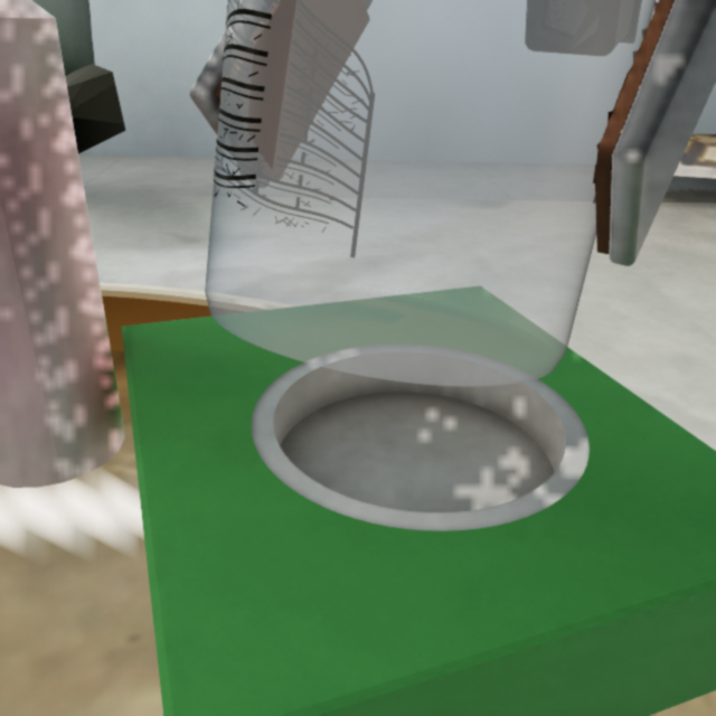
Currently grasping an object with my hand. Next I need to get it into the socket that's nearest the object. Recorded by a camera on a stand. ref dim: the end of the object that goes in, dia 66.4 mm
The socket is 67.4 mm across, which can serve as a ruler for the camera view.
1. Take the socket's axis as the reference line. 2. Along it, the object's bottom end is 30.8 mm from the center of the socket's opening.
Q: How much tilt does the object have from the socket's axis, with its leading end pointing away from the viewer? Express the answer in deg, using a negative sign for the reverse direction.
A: -10
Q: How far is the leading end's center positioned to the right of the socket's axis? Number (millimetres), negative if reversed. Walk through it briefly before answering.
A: Leading end at [382, 328], socket at [417, 416]
Gap along the axis ≈ 30.8 mm
Pushed straight in, it lands at [376, 461]
Its miss has a component of 38.2 px to the left
Scale that way ≈ 4.5 px/mm
Offset = 38.2 / 4.5 = 8.5 mm
Answer: -8.5
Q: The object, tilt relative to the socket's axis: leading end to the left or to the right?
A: Left
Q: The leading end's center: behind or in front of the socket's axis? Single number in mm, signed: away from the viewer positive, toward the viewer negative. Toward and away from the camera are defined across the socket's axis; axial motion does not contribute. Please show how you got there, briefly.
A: Leading end at [382, 328], socket at [417, 416]
Gap along the axis ≈ 30.8 mm
Pushed straight in, it lands at [376, 461]
Its miss has a component of 47.5 px toward the viewer
Scale that way ≈ 2.53 px/mm
Offset = 47.5 / 2.53 = 18.8 mm
Answer: -18.8
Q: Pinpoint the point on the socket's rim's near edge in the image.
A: [415, 511]
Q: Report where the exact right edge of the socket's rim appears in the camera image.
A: [563, 427]
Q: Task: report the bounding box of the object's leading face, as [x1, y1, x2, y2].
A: [209, 287, 556, 393]
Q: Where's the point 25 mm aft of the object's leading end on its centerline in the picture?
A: [405, 194]
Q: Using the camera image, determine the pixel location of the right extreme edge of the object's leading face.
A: [553, 357]
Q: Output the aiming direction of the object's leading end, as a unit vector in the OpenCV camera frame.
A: [-0.15, 0.94, 0.30]
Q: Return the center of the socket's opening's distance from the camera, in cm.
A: 15.6 cm
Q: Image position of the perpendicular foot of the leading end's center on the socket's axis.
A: [427, 294]
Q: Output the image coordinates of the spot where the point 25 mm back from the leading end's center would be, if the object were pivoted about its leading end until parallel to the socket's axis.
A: [389, 196]
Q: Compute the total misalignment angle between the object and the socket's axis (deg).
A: 12
